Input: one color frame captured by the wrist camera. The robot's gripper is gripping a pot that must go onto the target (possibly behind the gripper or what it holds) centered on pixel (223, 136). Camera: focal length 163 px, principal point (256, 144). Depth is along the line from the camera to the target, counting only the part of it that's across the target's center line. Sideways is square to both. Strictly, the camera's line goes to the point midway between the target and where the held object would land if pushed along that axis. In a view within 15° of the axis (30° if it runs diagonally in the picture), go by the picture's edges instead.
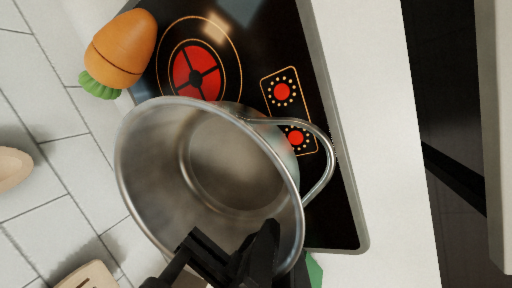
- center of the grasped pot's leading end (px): (233, 167)
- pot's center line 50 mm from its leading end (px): (194, 205)
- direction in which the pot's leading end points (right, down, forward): [0.32, -0.32, 0.89]
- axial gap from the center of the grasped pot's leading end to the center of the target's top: 18.6 mm
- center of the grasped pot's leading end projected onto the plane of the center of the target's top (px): (242, 158)
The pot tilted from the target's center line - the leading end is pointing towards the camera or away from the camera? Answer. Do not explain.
away
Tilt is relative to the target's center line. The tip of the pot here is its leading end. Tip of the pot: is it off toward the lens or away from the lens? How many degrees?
Away from the lens, 2°
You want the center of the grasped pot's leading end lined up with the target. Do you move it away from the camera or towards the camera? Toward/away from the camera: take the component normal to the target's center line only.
away
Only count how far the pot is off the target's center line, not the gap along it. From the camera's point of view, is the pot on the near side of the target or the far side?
The near side.
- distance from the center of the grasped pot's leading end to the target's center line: 27.2 mm
